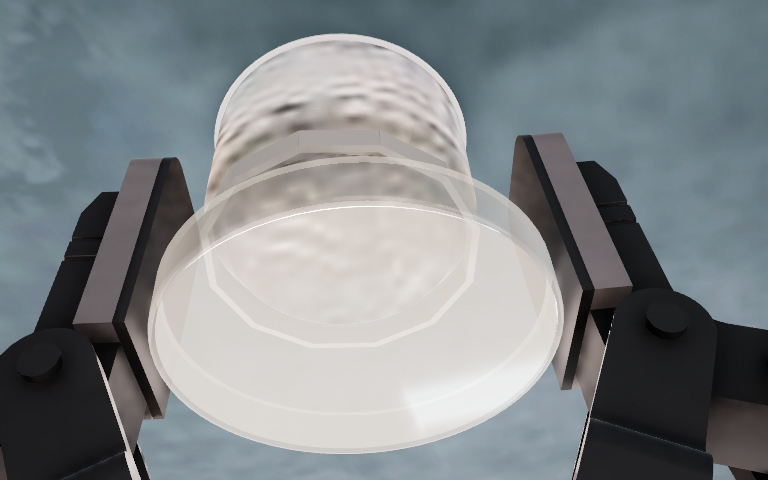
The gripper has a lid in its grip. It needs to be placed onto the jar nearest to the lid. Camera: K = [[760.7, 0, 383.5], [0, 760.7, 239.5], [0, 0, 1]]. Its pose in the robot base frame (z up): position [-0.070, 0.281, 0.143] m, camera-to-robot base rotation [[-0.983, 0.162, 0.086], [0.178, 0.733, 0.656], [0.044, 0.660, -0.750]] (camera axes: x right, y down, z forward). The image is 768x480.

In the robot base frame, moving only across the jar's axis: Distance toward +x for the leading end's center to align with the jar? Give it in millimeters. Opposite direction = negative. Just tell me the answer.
5
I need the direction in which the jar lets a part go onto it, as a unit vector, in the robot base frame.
[0.00, 0.00, -1.00]
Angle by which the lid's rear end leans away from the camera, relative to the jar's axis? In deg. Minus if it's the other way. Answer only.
4
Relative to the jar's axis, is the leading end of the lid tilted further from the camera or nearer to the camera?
nearer
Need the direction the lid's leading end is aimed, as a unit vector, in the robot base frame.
[0.01, -0.07, -1.00]
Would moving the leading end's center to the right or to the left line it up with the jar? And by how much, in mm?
2 mm left
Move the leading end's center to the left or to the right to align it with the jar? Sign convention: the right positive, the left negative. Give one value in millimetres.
-2
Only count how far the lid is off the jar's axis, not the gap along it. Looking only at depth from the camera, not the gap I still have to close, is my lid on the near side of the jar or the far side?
It's on the near side.
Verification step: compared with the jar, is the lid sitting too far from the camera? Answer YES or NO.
NO
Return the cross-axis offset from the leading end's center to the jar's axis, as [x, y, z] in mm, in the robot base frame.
[5.1, 12.8, 0.0]
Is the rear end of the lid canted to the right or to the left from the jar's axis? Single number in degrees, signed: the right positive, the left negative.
1
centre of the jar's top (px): [341, 258]
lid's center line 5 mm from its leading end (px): [358, 335]
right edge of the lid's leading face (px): [549, 302]
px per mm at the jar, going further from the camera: 3.9
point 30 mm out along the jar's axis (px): [342, 387]
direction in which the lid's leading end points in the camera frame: [-0.06, -0.71, 0.70]
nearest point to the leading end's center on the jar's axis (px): [342, 367]
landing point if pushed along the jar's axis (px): [354, 201]
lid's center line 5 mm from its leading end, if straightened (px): [357, 334]
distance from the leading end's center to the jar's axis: 14 mm
